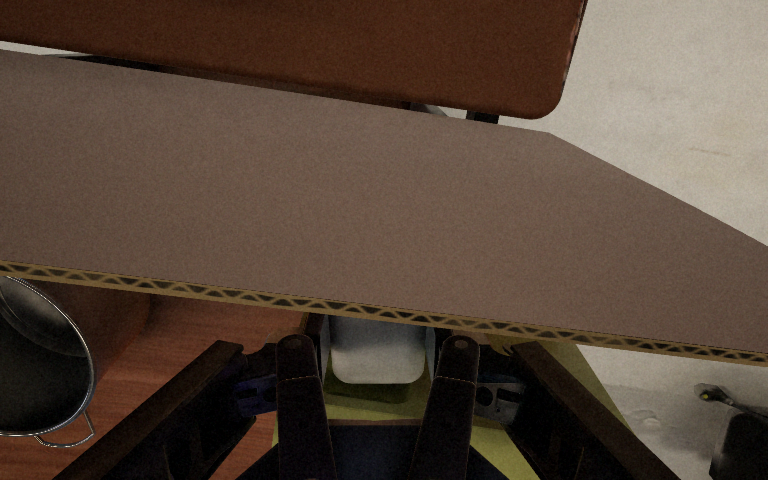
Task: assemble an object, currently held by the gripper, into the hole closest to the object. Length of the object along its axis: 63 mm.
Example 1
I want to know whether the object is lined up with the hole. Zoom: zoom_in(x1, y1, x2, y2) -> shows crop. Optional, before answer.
zoom_in(270, 230, 460, 420)
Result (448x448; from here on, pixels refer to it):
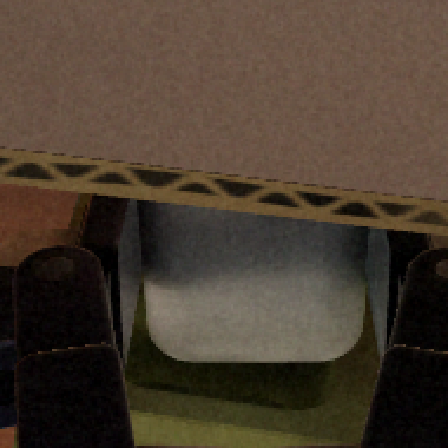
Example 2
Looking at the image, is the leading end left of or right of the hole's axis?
right
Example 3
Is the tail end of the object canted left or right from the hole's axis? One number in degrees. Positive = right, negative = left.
-9
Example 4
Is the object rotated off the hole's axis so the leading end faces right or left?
right
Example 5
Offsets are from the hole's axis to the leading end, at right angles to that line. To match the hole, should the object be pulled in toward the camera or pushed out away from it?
Pulled in
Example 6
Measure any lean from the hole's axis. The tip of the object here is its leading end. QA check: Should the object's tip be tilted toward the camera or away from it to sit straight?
The tip should be tilted 14° toward the camera.
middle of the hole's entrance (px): (222, 348)
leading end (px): (255, 311)
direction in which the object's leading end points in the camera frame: [0.00, 0.81, 0.58]
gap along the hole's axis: 8 mm
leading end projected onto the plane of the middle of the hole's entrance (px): (247, 345)
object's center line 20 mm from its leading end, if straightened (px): (276, 219)
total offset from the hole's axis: 5 mm
